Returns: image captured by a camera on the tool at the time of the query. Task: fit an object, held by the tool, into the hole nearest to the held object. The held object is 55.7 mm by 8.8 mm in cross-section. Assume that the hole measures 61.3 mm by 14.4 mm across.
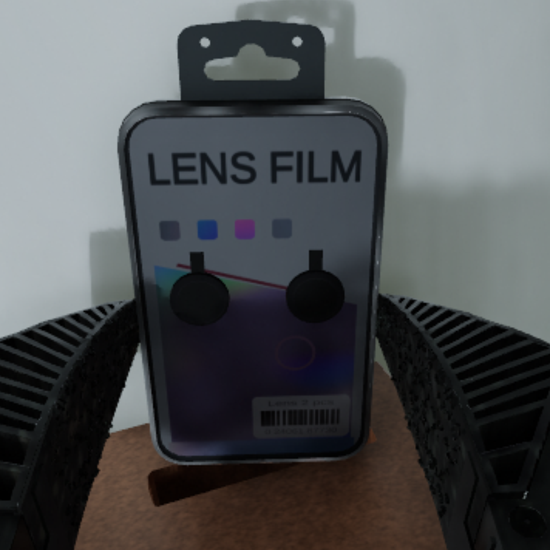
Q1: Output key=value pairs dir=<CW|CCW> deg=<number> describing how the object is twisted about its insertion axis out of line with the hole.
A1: dir=CW deg=15
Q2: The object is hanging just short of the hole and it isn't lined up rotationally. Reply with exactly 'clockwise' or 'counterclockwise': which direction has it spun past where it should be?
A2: clockwise
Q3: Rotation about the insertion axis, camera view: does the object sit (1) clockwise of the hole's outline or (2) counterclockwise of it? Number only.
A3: 1
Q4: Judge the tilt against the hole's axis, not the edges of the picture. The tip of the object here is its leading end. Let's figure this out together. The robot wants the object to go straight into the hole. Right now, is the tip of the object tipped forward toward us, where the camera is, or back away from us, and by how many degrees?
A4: Back away from us, 5 degrees.
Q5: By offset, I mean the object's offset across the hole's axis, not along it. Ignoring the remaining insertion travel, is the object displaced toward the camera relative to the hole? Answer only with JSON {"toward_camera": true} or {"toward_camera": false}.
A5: {"toward_camera": true}
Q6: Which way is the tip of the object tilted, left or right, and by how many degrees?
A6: Left, 6 degrees
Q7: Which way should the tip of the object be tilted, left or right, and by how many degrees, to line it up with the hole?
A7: Right, 6 degrees
